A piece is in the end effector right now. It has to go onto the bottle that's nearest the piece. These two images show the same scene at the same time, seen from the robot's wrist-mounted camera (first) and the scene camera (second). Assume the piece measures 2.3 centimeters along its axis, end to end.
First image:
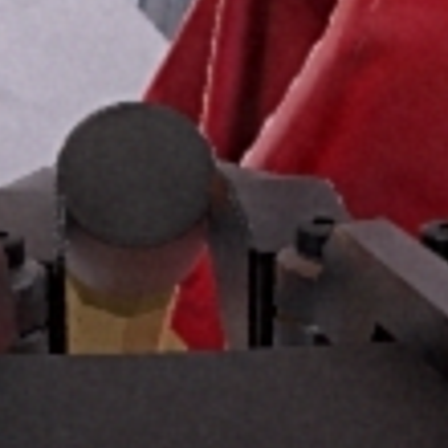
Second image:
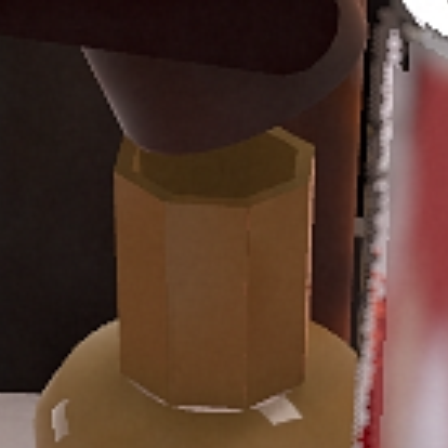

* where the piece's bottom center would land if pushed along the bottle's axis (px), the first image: (125, 260)
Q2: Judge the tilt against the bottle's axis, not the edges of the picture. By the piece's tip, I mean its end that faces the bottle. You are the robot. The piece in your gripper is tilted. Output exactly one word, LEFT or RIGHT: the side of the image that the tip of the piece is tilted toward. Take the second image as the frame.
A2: RIGHT
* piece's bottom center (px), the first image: (131, 230)
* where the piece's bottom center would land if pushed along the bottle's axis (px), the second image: (248, 157)
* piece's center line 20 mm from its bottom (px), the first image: (136, 179)
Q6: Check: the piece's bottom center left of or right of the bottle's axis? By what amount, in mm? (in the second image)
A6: right, 2.8 mm
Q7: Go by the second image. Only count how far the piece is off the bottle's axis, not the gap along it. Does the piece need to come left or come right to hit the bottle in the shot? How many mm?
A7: Left, 2.8 mm
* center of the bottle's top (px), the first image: (122, 274)
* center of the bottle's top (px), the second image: (214, 158)
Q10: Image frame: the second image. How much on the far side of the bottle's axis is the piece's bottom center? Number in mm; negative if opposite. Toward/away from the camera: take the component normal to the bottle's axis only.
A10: 0.3
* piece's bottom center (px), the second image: (248, 84)
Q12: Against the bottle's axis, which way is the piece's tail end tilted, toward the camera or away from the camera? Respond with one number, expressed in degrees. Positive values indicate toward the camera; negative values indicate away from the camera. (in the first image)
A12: 24
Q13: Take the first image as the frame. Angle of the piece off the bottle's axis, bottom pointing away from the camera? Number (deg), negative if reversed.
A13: 24
